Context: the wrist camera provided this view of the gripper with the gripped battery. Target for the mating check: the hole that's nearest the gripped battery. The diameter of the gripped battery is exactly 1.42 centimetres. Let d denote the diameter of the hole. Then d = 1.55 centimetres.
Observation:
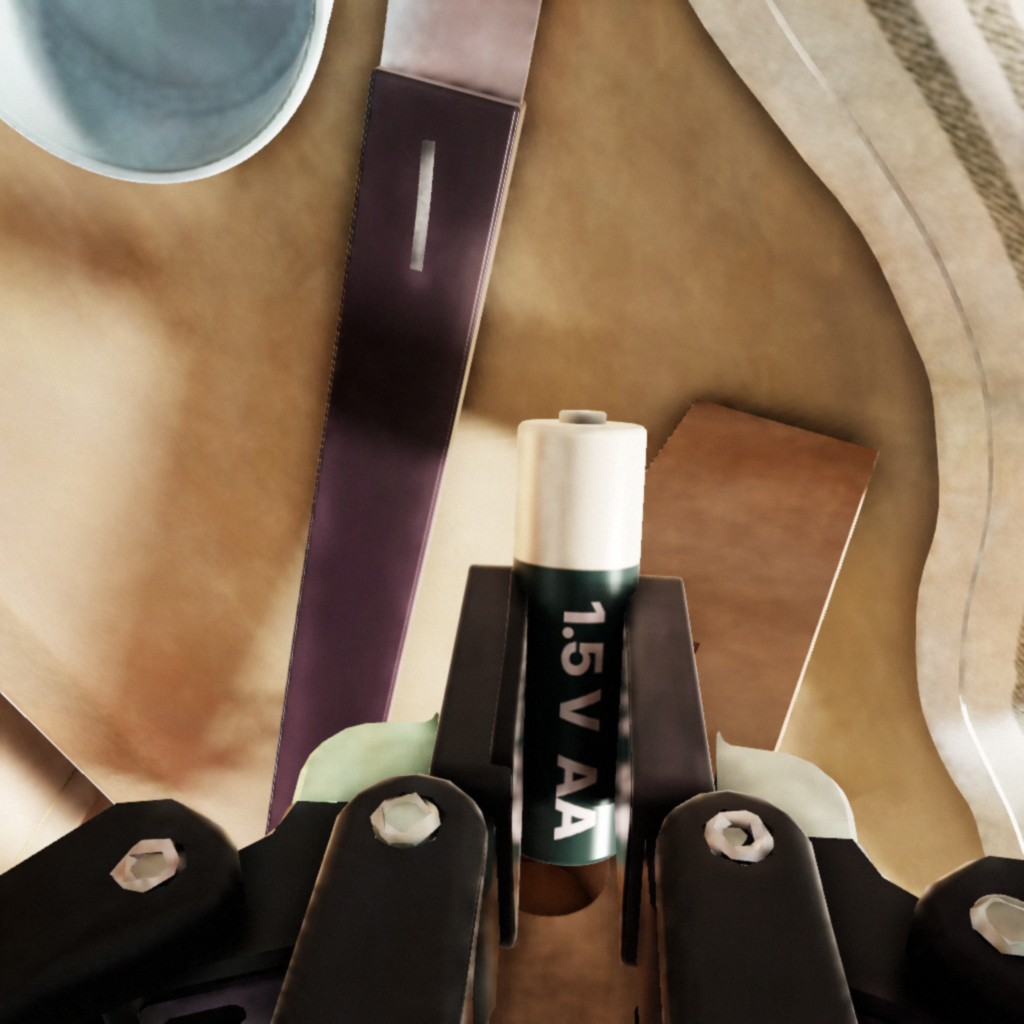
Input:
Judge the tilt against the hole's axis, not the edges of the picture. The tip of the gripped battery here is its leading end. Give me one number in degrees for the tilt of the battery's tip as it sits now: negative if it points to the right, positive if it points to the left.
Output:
-7°
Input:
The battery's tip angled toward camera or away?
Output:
toward
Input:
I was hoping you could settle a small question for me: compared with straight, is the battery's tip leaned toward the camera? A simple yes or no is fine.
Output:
Yes
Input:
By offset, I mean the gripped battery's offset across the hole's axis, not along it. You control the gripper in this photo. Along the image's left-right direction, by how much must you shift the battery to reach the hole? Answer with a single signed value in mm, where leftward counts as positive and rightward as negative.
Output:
+1.8 mm
